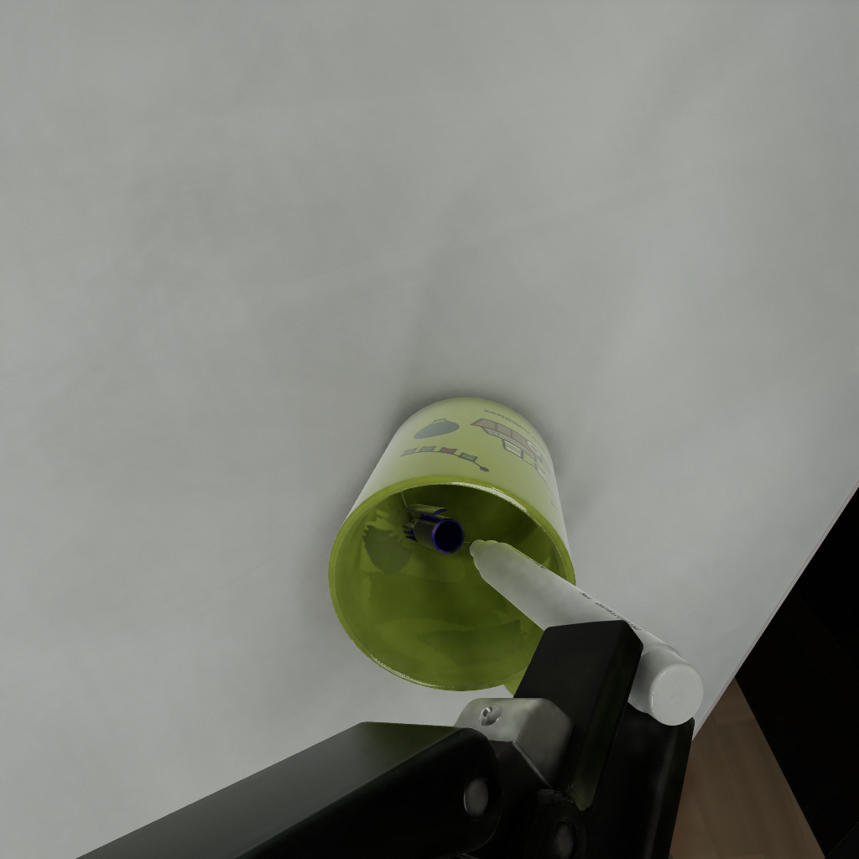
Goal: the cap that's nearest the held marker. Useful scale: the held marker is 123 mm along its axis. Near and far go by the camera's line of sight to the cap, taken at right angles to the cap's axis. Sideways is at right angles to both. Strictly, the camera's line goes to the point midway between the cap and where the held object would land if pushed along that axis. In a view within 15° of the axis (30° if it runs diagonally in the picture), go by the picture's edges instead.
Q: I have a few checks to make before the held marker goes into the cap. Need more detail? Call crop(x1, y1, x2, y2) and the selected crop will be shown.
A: crop(390, 460, 520, 590)
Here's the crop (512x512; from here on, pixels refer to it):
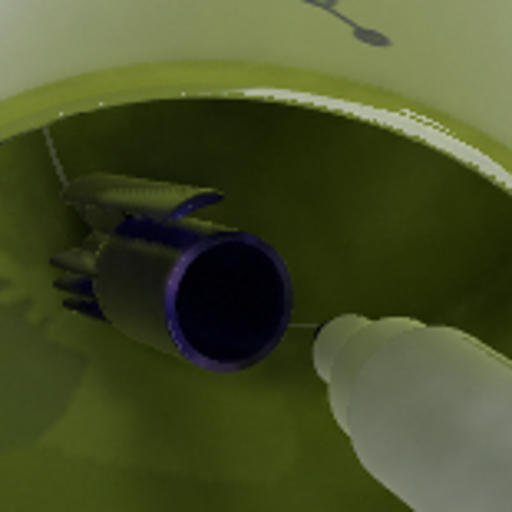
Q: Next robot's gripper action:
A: Tilt the held marker's tail end 7.1 degrees toward the top of the picture and 5.1 degrees away from the viewer, pivoting on its leading end. Then guide it straight in.
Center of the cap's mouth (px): [230, 301]
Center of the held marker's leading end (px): [322, 332]
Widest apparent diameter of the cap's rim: 122 px
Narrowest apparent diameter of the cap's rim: 108 px
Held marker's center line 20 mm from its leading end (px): [393, 385]
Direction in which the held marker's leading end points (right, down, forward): [-0.26, -0.05, 0.96]
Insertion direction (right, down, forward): [-0.38, 0.03, 0.93]
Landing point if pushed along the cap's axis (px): [229, 301]
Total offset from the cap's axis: 0.2 mm
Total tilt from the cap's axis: 8.7 degrees
